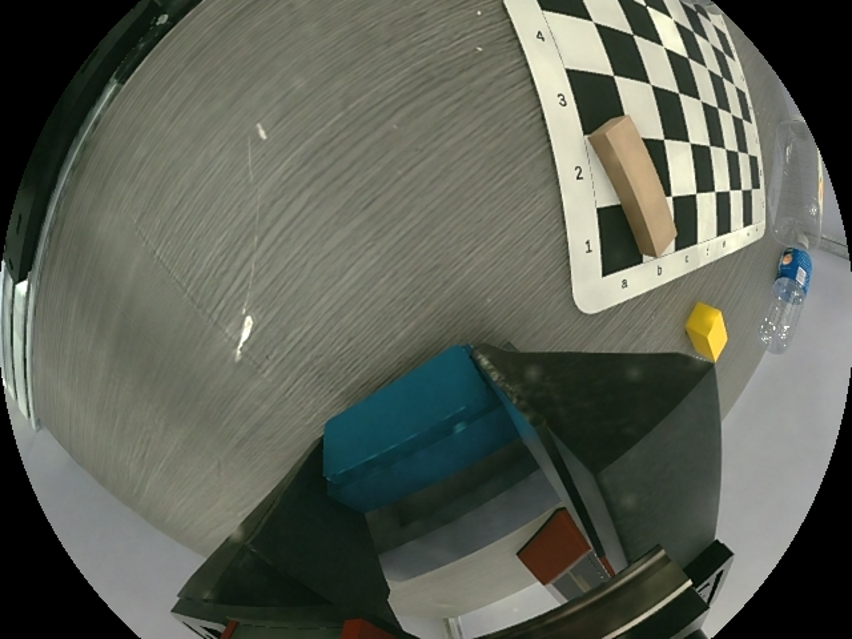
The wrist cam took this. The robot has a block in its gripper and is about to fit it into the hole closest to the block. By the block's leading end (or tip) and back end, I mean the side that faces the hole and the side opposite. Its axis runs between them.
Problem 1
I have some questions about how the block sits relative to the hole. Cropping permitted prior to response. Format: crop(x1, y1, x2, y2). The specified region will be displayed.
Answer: crop(320, 250, 690, 620)
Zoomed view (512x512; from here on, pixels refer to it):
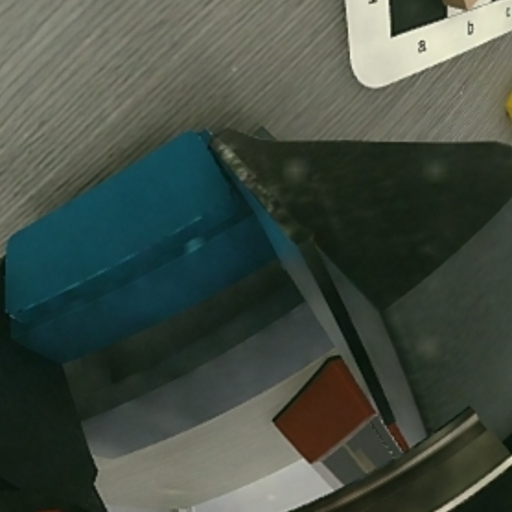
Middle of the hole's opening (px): (165, 303)
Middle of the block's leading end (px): (151, 270)
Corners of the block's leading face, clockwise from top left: (51, 275), (233, 173), (285, 253), (61, 365)
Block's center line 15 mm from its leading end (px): (121, 243)
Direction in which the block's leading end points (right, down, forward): [0.48, 0.72, 0.50]
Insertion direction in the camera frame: [0.58, 0.72, 0.39]
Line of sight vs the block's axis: 41°
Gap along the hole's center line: 13 mm
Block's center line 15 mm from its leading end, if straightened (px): (115, 240)
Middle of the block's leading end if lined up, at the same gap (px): (138, 282)
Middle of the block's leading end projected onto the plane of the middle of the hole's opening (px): (177, 292)
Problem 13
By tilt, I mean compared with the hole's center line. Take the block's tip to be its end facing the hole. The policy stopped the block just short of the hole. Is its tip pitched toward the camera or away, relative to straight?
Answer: Its tip is pitched away from the camera.
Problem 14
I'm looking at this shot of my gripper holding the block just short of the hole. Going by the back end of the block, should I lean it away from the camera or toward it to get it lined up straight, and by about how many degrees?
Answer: Away from the camera, 9°
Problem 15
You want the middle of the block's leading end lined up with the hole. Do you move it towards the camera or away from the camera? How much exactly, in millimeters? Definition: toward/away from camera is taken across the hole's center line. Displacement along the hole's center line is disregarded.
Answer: 1 mm away
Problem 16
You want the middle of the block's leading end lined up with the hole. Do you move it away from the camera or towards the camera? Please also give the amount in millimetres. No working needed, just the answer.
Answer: 1 mm away
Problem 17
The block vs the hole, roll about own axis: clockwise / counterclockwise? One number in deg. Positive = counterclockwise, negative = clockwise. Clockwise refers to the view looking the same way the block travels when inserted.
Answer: -1
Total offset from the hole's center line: 5 mm
